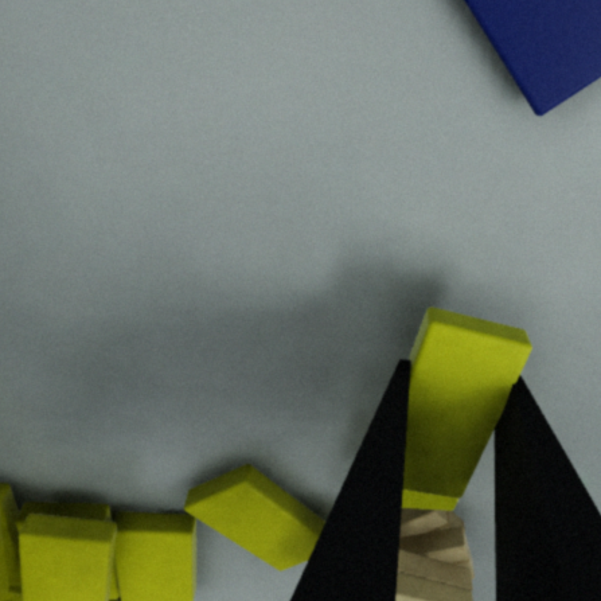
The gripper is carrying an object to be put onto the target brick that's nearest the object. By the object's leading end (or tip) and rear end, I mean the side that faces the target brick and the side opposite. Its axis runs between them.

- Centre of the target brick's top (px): (434, 461)
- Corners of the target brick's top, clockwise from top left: (408, 399), (500, 409), (454, 512), (375, 508)
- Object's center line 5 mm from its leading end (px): (446, 413)
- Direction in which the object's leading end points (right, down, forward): [-0.13, -0.49, 0.86]
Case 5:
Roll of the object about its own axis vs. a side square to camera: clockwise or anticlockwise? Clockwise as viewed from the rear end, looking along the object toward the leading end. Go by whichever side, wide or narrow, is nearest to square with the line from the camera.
Clockwise
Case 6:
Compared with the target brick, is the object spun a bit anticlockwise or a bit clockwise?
clockwise
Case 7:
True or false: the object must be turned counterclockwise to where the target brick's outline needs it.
True
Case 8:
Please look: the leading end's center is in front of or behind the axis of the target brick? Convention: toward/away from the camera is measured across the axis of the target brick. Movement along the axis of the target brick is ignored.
In front
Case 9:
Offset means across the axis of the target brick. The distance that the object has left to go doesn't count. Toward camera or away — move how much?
29 mm away from the camera.
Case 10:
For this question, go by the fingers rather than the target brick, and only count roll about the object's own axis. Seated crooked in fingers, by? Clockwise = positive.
+6°
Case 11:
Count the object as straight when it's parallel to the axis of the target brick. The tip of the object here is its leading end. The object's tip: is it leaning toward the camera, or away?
away
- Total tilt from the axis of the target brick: 10°
